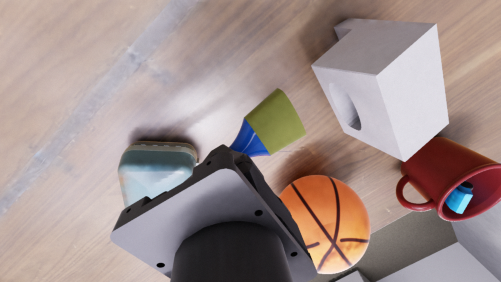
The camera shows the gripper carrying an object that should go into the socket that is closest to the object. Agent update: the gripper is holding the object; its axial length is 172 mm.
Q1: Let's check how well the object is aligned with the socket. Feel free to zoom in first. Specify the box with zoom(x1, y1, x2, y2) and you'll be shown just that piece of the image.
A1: zoom(170, 0, 380, 210)
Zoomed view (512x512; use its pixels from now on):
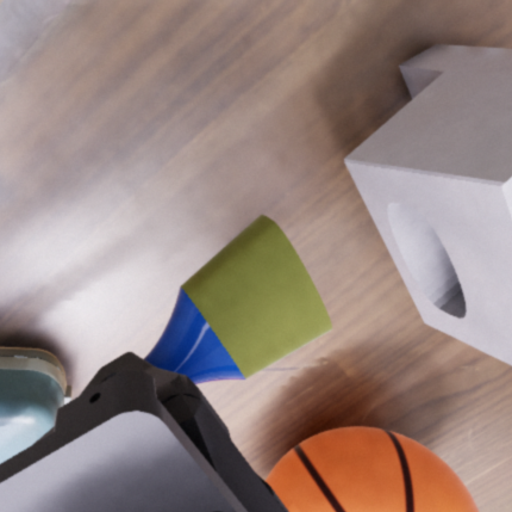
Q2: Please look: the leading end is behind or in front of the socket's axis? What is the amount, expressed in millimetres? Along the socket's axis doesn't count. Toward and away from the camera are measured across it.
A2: 3.6 mm behind
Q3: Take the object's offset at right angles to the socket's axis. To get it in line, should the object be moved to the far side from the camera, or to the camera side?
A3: To the camera side, 3.6 mm.
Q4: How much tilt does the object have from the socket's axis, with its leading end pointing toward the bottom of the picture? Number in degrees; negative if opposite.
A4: 5
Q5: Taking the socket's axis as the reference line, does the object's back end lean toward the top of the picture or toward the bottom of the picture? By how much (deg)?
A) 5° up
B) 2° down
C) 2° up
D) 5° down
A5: A
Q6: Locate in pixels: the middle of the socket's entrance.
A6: (427, 263)
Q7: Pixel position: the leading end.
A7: (297, 275)
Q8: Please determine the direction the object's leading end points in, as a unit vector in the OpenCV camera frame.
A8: [0.81, -0.59, 0.01]
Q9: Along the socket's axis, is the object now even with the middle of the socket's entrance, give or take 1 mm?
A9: No
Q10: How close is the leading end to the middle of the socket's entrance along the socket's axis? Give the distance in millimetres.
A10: 36.9 mm
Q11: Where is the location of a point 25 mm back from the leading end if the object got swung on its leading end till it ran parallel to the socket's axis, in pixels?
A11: (246, 319)
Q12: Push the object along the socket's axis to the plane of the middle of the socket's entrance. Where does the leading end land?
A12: (371, 210)
